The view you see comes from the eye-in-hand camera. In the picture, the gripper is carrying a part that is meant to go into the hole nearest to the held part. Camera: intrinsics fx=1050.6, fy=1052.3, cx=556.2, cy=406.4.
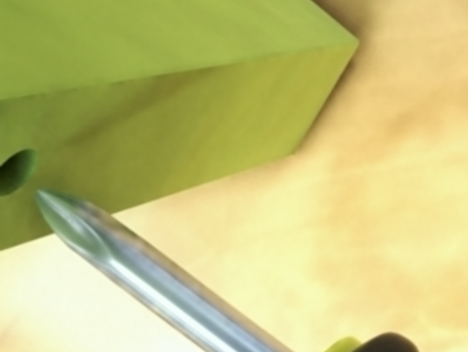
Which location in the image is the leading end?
(39, 192)
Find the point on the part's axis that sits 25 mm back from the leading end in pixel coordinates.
(210, 322)
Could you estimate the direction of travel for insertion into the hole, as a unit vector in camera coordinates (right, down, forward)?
[-0.77, -0.64, -0.04]
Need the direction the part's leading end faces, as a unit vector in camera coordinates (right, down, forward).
[-0.80, -0.60, 0.01]
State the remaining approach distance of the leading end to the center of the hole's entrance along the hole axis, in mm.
3.4 mm
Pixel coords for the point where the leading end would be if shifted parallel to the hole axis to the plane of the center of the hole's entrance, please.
(16, 173)
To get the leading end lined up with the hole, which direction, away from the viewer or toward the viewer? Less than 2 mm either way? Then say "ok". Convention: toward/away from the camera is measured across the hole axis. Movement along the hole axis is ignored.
ok
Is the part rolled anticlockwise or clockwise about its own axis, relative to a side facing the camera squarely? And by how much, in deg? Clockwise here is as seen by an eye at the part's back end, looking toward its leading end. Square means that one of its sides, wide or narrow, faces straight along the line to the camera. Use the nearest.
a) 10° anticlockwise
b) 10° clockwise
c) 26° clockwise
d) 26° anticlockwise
d
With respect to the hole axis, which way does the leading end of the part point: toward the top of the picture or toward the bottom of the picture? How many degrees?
Down, 2°
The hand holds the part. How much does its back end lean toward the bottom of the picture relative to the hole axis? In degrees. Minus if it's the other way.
-2
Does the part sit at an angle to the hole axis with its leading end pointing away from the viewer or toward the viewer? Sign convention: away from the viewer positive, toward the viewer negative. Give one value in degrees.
3
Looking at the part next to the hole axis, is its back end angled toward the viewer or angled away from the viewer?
Toward
